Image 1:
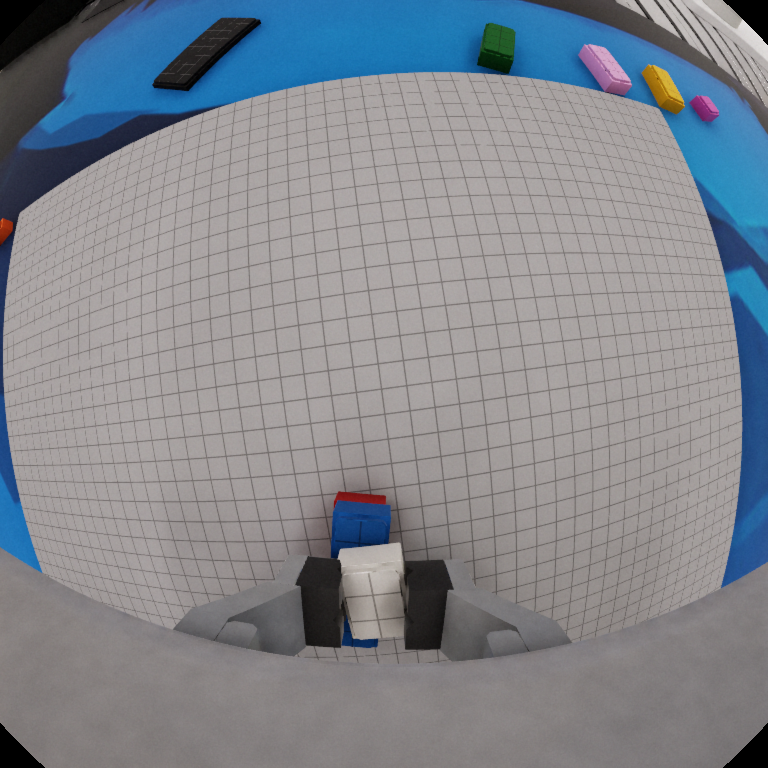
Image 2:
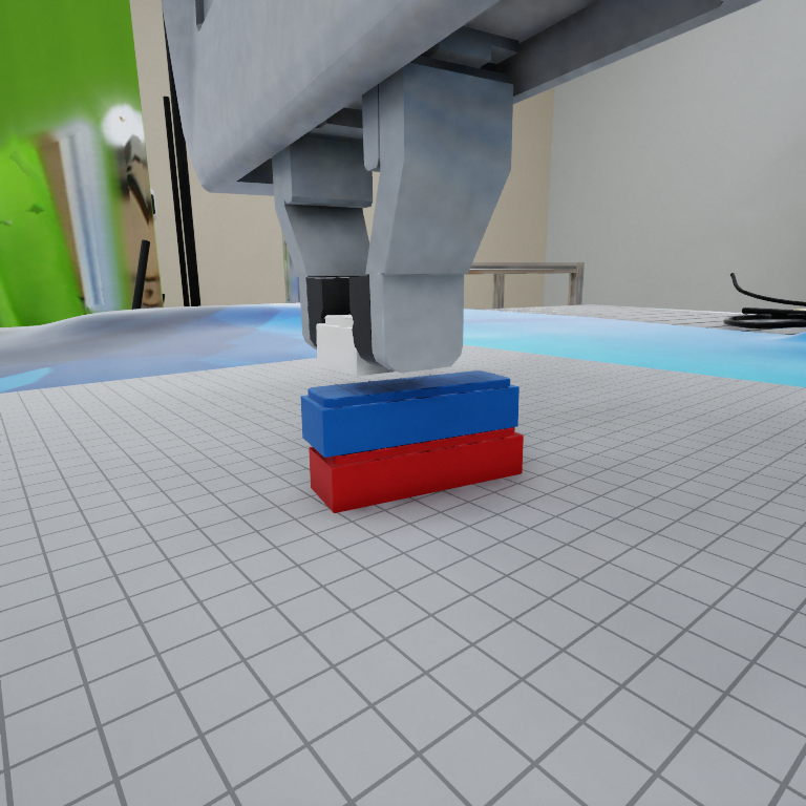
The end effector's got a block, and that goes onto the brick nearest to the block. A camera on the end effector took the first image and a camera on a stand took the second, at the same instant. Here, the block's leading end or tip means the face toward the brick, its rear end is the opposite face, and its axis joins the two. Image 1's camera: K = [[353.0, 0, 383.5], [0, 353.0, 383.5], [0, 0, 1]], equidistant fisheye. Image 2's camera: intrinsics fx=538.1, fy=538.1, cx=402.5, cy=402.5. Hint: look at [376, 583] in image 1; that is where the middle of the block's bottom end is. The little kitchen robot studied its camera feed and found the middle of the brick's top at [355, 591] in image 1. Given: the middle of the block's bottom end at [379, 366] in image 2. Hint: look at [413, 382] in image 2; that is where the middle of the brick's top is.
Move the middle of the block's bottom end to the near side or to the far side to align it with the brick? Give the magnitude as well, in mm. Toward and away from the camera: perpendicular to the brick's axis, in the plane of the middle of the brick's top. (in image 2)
Near side, 3 mm
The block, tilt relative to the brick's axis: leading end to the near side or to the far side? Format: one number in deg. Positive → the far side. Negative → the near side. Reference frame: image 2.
-1
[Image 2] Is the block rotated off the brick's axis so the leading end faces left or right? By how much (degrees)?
Left, 1 degree
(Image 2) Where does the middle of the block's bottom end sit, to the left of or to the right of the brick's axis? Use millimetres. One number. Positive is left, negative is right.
7
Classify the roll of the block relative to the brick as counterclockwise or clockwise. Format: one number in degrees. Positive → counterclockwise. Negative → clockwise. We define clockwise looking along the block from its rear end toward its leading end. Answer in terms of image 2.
13
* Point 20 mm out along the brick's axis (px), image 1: [349, 634]
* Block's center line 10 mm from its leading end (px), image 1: [375, 604]
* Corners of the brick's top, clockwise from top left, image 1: [334, 517], [387, 522], [374, 649], [329, 645]
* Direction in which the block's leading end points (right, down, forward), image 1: [0.00, -0.02, 1.00]
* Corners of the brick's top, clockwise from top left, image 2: [304, 386], [480, 369], [514, 378], [325, 398]
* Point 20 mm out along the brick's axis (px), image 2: [412, 291]
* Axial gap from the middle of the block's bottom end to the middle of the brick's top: 3 mm
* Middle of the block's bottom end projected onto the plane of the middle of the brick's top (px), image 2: [380, 380]
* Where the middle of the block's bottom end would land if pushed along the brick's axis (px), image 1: [376, 577]
